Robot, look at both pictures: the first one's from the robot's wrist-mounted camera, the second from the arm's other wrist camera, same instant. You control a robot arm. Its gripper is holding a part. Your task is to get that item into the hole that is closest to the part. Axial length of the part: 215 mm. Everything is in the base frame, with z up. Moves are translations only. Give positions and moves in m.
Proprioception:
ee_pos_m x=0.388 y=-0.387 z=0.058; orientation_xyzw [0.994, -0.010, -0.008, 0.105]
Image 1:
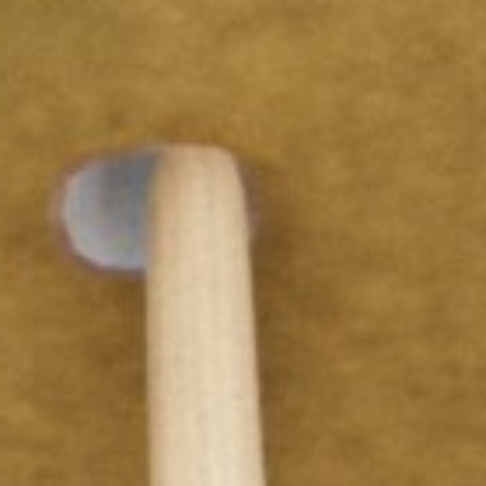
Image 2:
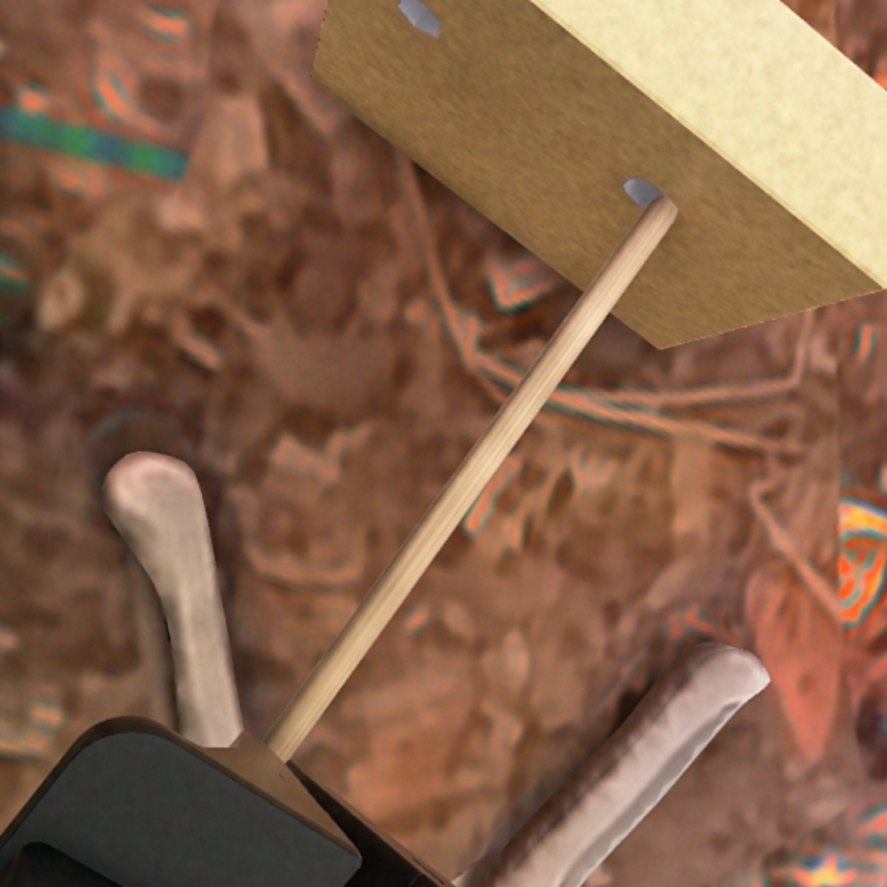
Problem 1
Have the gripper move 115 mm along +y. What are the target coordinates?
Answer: x=0.388 y=-0.272 z=0.058
